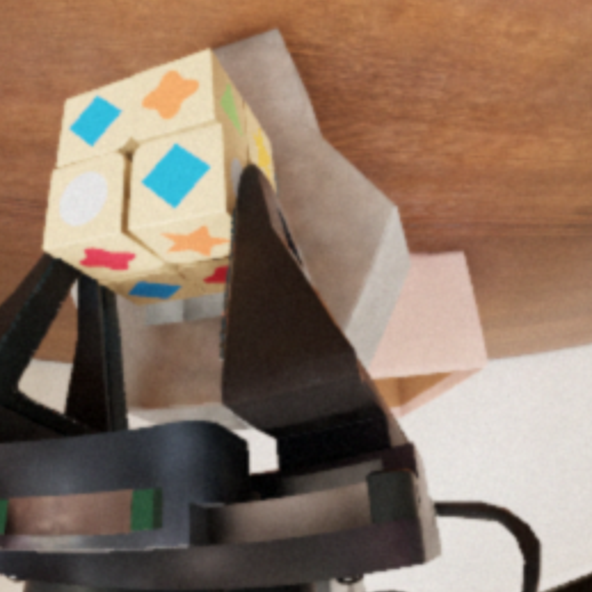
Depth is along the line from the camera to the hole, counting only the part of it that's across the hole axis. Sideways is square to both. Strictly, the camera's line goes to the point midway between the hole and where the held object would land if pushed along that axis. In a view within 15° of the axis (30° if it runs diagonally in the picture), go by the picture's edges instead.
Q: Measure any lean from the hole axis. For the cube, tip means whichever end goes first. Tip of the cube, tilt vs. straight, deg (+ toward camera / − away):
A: -4°

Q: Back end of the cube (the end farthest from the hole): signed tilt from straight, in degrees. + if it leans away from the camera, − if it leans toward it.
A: -4°

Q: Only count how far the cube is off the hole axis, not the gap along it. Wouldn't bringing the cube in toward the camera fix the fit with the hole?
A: No

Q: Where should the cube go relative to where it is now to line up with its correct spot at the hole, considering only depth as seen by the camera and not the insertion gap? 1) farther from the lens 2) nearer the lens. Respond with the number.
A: 1

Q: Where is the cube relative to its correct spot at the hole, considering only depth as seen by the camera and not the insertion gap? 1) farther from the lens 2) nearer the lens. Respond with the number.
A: 2

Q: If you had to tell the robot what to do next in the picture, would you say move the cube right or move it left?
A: I'd say move it left.
